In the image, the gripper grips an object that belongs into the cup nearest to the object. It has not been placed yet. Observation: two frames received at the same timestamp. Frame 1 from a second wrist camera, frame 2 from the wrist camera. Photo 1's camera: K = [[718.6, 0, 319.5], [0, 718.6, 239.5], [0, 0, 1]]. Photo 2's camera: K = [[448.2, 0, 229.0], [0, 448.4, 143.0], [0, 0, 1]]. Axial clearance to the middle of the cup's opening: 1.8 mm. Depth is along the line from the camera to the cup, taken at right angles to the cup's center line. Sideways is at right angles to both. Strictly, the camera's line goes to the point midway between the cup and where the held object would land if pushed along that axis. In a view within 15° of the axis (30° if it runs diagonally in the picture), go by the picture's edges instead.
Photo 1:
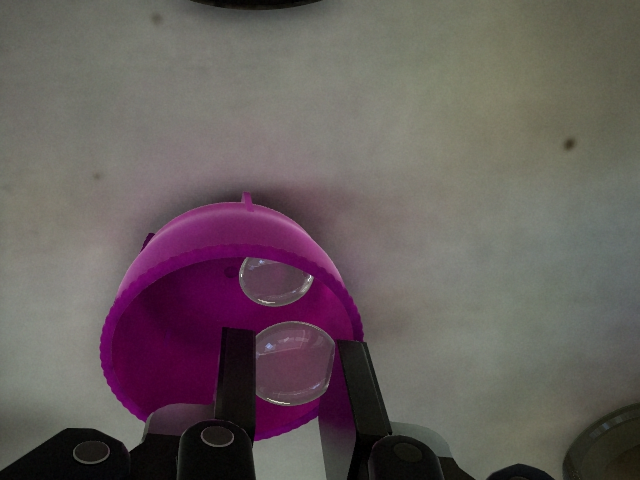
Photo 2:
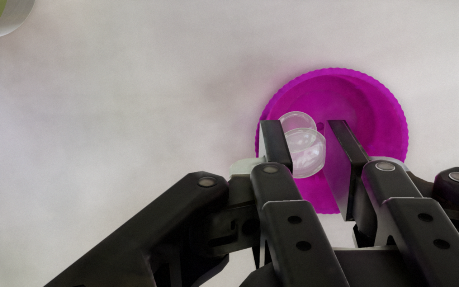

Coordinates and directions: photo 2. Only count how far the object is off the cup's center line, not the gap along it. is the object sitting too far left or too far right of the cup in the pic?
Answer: too far left
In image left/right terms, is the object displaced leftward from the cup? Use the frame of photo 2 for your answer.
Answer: Yes
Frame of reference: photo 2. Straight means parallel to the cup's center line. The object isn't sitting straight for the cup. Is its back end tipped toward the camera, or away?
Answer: Away
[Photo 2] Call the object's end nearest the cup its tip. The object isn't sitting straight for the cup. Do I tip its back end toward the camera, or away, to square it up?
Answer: Toward
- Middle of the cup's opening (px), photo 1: [235, 356]
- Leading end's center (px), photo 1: [290, 358]
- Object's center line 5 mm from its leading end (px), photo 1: [291, 370]
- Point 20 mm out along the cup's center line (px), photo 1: [238, 423]
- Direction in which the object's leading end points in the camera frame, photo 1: [-0.09, -0.38, 0.92]
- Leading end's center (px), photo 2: [299, 150]
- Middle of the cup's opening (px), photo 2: [331, 144]
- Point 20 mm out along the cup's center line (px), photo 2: [339, 159]
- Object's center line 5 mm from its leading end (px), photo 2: [301, 156]
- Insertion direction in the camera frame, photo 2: [0.07, -0.26, 0.96]
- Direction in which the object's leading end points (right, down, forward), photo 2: [-0.02, -0.43, 0.90]
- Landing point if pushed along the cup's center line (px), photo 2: [299, 149]
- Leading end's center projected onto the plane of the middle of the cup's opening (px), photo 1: [289, 352]
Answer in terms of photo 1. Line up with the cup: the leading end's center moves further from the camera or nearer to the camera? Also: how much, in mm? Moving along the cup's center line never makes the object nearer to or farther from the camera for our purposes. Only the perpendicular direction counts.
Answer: Nearer, 1 mm
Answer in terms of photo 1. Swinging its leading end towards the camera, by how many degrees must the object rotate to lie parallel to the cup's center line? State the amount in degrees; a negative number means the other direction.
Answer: 11
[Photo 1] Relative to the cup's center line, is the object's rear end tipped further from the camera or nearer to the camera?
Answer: Nearer
